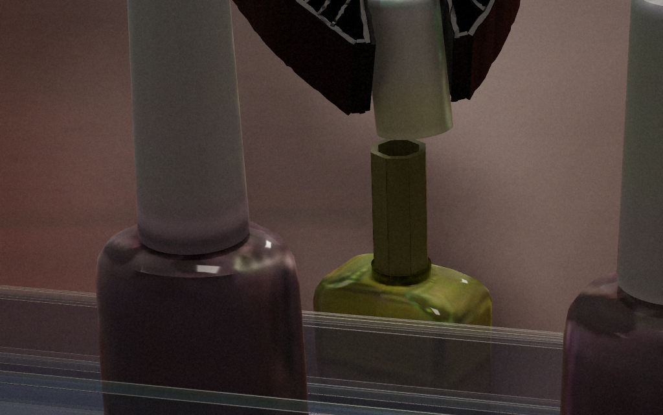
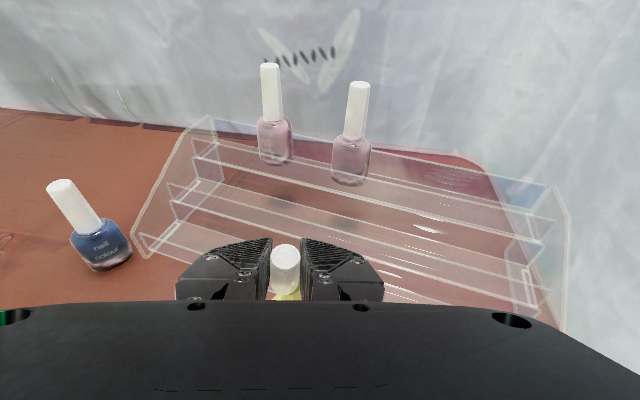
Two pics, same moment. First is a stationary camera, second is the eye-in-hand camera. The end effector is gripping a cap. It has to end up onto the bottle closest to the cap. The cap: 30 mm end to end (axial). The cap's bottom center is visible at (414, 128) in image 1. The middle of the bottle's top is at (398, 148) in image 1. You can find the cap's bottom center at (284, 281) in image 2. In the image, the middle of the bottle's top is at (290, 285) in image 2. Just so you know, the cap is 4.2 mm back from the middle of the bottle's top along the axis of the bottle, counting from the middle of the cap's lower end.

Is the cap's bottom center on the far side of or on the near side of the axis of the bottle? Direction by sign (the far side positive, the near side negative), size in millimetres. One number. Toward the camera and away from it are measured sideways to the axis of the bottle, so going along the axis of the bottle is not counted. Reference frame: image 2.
+1
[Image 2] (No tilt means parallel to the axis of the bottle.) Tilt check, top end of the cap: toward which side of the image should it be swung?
Left
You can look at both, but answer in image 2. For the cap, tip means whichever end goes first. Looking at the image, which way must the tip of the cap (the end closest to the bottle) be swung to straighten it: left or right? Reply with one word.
right
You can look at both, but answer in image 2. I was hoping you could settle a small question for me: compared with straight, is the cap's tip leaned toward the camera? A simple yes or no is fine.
No
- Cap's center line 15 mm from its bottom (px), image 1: (407, 59)
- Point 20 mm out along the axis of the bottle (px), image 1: (396, 58)
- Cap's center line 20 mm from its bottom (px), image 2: (285, 265)
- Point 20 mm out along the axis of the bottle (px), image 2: (289, 266)
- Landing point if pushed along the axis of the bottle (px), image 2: (284, 285)
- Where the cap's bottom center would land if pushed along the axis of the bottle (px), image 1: (415, 147)
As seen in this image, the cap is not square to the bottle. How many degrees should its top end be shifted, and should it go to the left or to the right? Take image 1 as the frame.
5 degrees, to the right
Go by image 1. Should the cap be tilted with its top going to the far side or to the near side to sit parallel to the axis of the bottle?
Near side
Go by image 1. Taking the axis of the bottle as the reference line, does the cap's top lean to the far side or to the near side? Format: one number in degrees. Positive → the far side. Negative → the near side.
+6
